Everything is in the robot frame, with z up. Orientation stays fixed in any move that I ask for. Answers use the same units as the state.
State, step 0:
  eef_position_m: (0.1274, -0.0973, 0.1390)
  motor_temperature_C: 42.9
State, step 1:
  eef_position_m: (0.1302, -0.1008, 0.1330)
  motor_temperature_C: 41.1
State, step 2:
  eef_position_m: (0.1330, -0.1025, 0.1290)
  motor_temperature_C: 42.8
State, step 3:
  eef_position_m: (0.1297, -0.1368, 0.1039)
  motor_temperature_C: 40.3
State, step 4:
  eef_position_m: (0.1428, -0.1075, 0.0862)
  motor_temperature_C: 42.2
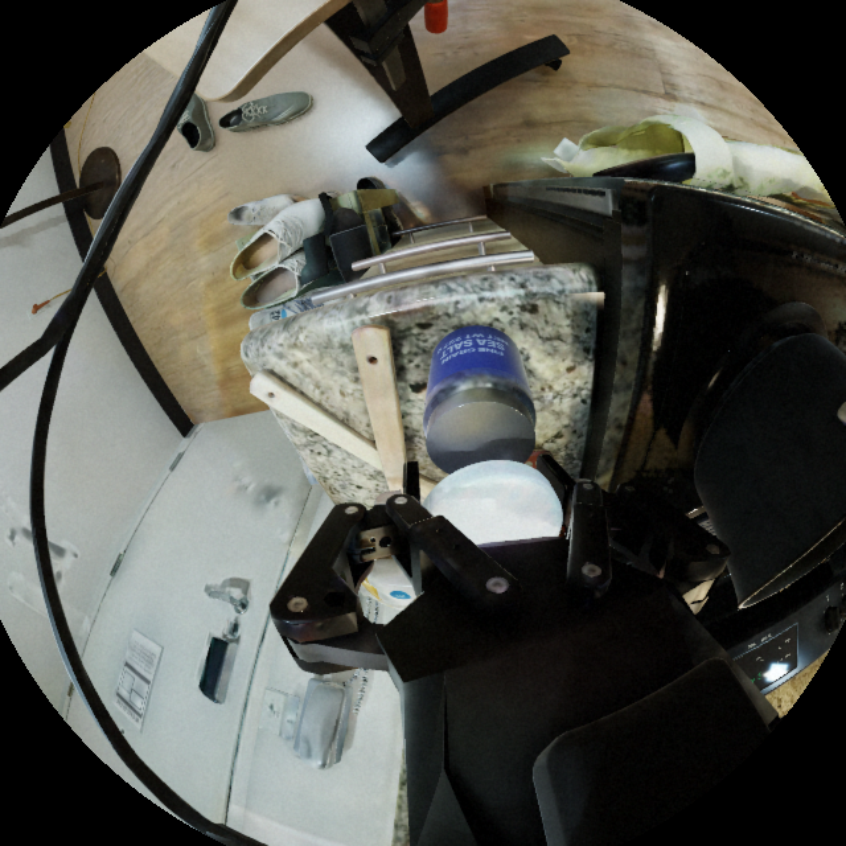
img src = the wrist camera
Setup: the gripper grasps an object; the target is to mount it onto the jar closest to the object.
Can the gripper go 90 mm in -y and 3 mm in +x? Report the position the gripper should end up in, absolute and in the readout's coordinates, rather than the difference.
(0.1458, -0.1975, 0.0862)

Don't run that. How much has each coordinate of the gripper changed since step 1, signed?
(0.0126, -0.0067, -0.0468)

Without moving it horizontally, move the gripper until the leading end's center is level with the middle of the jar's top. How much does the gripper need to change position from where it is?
(0.0000, 0.0000, -0.0397)
